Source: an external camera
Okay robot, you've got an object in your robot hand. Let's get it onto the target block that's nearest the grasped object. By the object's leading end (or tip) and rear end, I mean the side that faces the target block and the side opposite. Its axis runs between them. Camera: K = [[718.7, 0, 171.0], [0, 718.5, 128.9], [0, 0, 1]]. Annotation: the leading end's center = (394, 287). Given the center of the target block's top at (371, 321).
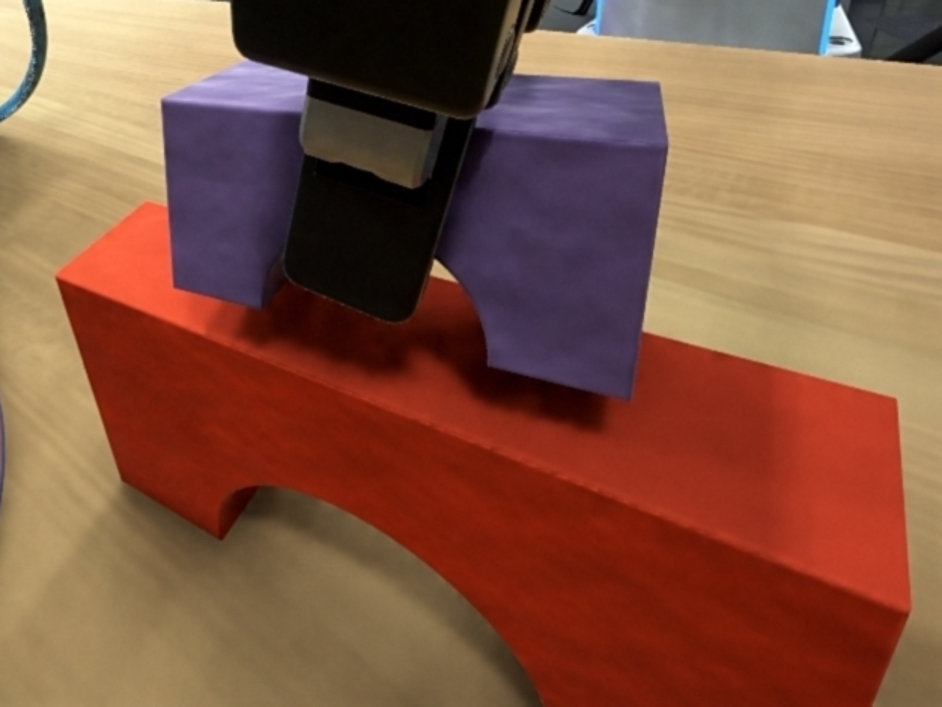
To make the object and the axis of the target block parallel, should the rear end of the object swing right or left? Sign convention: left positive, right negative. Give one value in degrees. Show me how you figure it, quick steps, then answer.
Leading end at (394, 287)
20 mm back along its center line: (397, 186)
If it were straight, that would be at (387, 195)
The difference has a component of 11.3 px right
At about 5.96 px/mm, that's 11.3 / 5.96 = 1.9 mm
Its rear end leans asin(1.9 / 20) = 5° that way, so its leading end points left
Answer: 5

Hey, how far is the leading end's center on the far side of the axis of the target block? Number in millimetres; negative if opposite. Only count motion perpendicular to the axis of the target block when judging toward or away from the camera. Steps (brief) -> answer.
Leading end at (394, 287), target block at (371, 321)
Gap along the axis ≈ 10.4 mm
Pushed straight on, it lands at (397, 330)
Its miss has a component of 9.3 px towards the camera
Scale that way ≈ 3.6 px/mm
Offset = 9.3 / 3.6 = 2.6 mm
Answer: -2.6

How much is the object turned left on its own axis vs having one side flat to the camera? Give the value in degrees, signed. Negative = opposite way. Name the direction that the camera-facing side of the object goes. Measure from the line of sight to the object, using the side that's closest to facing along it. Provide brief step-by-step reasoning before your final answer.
Across its leading end, its midline runs from (216, 249) to (631, 336)
Square to the camera, that would run from (200, 269) to (624, 308)
So it's rolled about 14° left
Answer: 14

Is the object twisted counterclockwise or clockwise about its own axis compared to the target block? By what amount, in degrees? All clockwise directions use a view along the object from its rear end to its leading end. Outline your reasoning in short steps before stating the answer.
Across its leading end, its midline runs from (216, 249) to (631, 336)
Matched to the target block, that would run from (230, 239) to (628, 354)
So it's rolled about 9° counterclockwise
Answer: Counterclockwise, 9°

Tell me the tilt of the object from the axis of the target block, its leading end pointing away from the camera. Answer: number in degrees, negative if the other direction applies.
-10

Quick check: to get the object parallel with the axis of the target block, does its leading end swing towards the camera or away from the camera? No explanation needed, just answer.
Away

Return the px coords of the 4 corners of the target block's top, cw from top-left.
(50, 276), (147, 198), (900, 395), (916, 620)

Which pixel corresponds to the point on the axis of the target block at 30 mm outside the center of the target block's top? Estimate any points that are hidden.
(359, 191)

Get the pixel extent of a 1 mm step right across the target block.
5.3

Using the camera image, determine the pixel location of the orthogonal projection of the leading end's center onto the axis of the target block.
(367, 278)
